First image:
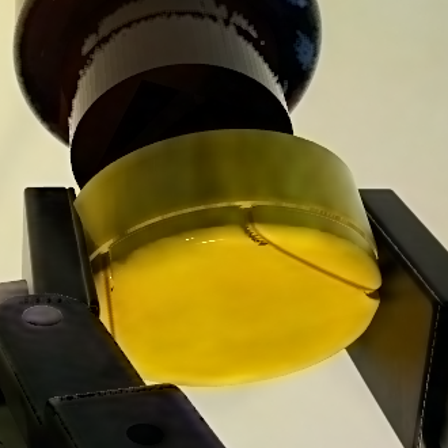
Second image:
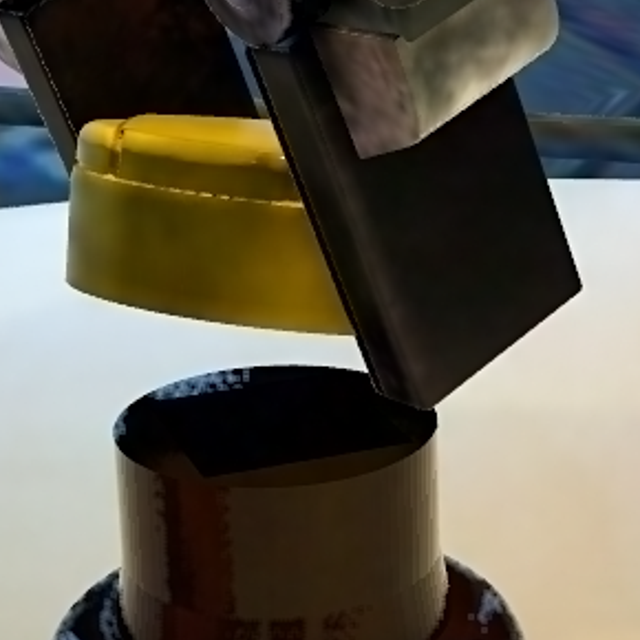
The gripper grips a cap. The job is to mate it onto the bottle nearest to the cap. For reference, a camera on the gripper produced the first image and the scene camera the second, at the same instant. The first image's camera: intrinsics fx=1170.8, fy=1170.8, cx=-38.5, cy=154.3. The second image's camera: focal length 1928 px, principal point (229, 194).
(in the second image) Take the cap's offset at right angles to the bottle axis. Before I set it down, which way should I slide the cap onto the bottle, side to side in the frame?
Right

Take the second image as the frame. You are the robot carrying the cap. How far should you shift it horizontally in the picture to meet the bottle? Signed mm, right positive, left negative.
+1 mm

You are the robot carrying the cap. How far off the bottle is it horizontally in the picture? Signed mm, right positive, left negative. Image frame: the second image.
-1 mm

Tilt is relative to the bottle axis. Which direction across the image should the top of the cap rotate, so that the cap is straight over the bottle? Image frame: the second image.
Left

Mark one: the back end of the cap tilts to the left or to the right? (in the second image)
right

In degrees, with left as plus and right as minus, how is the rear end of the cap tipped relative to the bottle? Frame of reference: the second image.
-9°

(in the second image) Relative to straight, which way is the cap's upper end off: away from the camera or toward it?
Its upper end is off away from the camera.

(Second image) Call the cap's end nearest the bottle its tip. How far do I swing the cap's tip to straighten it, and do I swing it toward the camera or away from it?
10°, away from the camera

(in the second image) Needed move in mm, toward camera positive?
3 mm

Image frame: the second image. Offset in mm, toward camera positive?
-3 mm
